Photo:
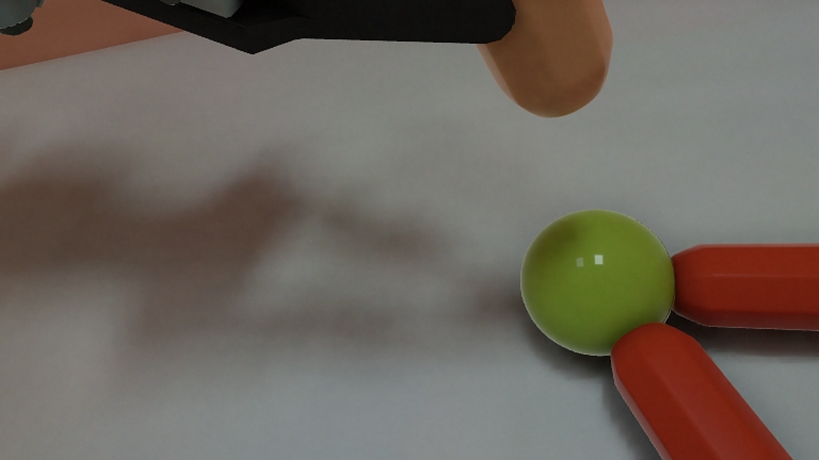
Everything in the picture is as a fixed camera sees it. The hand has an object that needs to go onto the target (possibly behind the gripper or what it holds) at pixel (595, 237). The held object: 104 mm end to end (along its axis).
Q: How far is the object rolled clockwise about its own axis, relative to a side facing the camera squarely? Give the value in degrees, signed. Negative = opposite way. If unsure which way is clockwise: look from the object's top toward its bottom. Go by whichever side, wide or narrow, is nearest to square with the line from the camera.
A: -18

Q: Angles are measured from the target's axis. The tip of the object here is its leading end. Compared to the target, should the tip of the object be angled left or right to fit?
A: Left.

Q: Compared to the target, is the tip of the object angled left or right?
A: Right.

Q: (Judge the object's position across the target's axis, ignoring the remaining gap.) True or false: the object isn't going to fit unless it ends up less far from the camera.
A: True

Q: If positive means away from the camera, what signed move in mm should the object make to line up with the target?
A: -4 mm

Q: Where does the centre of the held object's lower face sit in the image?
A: (609, 191)

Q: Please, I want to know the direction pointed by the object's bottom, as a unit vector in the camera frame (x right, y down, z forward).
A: [0.52, 0.59, 0.62]

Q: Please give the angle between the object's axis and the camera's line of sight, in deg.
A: 43

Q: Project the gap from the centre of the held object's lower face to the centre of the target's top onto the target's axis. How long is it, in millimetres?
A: 11 mm

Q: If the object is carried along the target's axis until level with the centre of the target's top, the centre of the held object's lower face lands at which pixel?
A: (608, 225)
